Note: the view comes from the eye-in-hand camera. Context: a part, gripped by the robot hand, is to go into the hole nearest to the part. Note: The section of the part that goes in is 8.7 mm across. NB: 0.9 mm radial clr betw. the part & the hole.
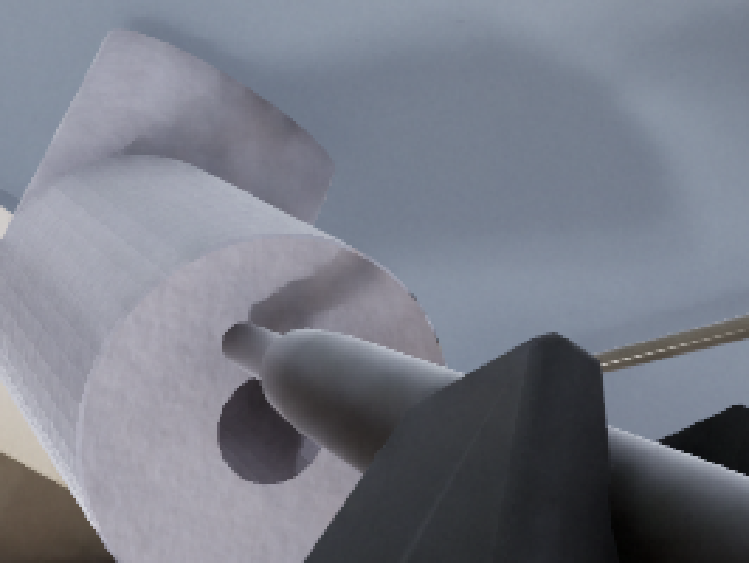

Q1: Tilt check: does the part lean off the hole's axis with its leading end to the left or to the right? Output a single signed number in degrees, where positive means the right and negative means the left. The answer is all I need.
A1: 1

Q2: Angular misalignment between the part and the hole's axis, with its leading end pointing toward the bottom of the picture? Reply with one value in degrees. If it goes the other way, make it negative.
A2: 5

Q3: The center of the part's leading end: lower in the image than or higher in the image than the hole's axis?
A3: Higher

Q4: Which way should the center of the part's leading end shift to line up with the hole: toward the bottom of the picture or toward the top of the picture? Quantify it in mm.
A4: Down, 9 mm

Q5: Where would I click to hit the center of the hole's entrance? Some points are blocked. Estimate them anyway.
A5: (272, 428)

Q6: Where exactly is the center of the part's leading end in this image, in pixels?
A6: (243, 344)

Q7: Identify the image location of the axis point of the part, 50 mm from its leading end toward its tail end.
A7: (451, 444)

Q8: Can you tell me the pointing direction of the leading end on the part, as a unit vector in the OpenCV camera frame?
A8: [-0.35, 0.04, 0.94]

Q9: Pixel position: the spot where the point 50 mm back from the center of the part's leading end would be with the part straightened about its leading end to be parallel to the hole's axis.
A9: (461, 517)

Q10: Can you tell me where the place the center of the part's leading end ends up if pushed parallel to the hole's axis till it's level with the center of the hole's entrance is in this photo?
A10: (233, 336)

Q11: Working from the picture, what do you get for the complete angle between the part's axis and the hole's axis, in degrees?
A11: 6°
